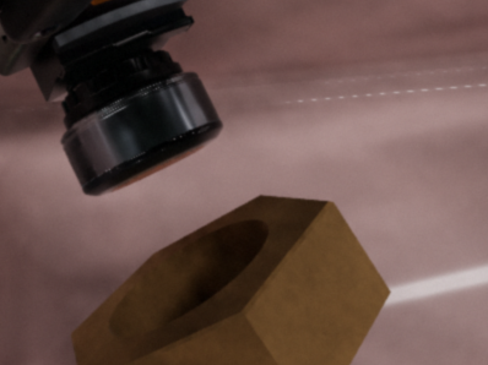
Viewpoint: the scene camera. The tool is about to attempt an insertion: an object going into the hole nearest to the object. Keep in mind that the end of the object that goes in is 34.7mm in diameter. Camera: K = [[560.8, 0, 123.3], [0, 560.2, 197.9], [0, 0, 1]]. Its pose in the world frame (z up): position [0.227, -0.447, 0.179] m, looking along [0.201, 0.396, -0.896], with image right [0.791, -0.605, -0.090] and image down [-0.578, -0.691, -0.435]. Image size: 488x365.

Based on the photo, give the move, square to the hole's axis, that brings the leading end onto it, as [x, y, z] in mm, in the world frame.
[-10.8, -5.3, 8.8]
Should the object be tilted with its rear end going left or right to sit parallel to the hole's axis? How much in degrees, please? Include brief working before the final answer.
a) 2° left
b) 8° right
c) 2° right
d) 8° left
Leading end at (157, 169)
30 mm back along its center line: (100, 50)
If it were straight, that would be at (81, 57)
The difference has a component of 19.7 px right
At about 4.49 px/mm, that's 19.7 / 4.49 = 4.4 mm
Its rear end leans asin(4.4 / 30) = 8° that way, so its leading end points left
So: d
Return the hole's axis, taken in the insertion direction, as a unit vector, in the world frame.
[0.00, -0.86, -0.51]
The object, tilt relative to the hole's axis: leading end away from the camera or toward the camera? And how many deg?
toward, 8°
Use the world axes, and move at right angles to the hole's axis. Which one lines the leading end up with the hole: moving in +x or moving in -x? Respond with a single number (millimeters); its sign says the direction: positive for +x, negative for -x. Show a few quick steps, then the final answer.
Move right ≈ -7.9 mm, along [0.97, -0.13, 0.21]
Move away from the camera ≈ -12.6 mm, along [0.25, 0.50, -0.83]
x: -7.9 × 0.97 + -12.6 × 0.25 = -10.8 mm
So: -10.8
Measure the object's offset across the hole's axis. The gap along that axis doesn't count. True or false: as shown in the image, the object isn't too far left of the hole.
True
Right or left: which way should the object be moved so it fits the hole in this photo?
left
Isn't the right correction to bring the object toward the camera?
Yes
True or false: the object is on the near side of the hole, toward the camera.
False
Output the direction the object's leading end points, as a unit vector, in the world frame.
[-0.18, -0.89, -0.41]
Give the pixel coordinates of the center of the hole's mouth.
(185, 274)
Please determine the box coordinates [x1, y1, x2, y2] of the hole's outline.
[109, 219, 268, 336]
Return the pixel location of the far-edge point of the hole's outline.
(174, 253)
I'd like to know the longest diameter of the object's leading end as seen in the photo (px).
147 px
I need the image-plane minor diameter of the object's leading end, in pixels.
6 px
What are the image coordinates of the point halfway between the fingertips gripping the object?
(70, 13)
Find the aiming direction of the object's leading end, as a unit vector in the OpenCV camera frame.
[0.44, 0.90, -0.02]
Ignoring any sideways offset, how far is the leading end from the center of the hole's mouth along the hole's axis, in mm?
20.1 mm
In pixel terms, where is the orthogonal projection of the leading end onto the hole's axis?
(131, 196)
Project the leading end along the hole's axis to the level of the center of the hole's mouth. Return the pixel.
(206, 241)
